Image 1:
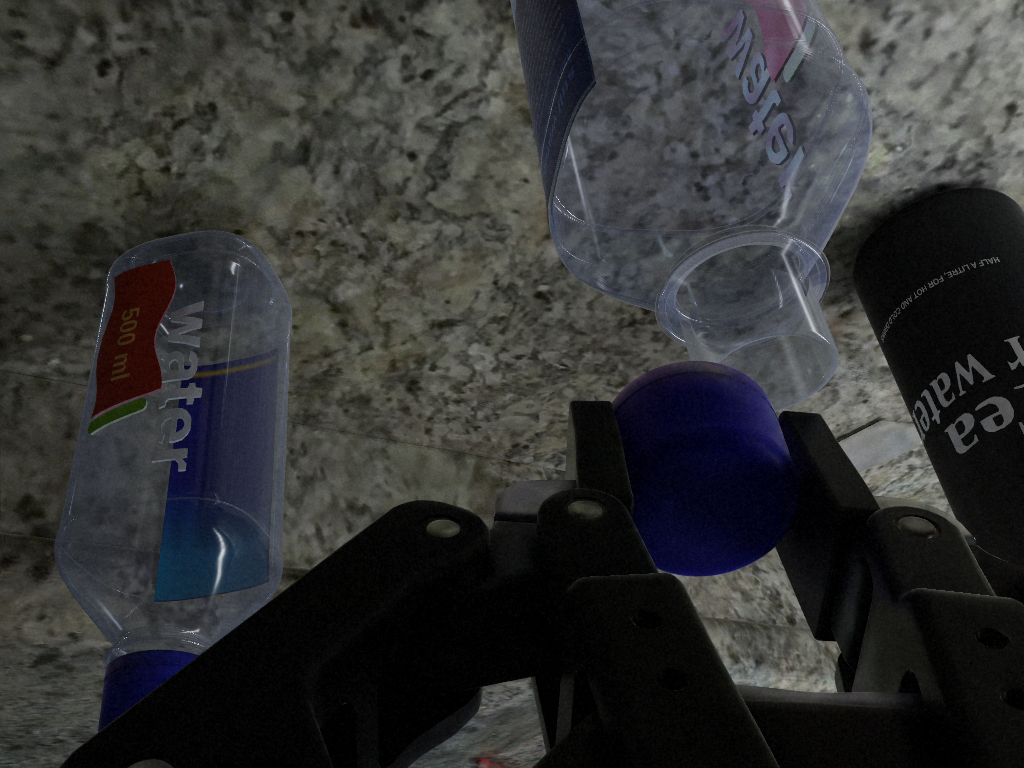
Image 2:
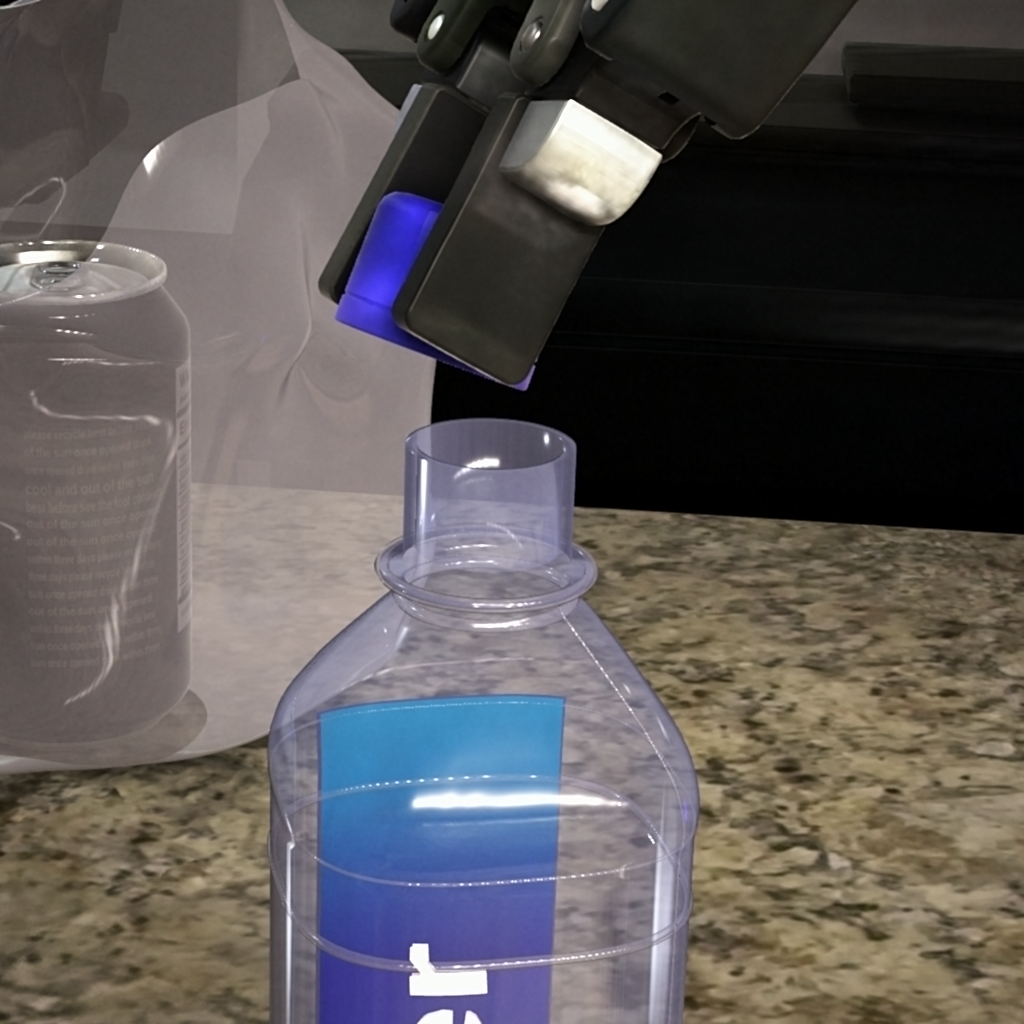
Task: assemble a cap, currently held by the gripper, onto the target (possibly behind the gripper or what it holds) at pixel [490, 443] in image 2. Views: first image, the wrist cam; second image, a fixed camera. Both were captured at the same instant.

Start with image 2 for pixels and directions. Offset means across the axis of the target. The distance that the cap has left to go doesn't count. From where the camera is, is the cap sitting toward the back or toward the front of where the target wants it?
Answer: back
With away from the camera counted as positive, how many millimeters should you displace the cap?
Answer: -13.6 mm
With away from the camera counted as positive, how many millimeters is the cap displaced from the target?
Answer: 13.6 mm
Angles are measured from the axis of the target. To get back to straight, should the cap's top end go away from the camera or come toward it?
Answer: Toward
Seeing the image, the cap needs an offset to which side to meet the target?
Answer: The right
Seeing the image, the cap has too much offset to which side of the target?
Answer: The left
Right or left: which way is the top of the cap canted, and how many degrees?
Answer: Right, 19 degrees
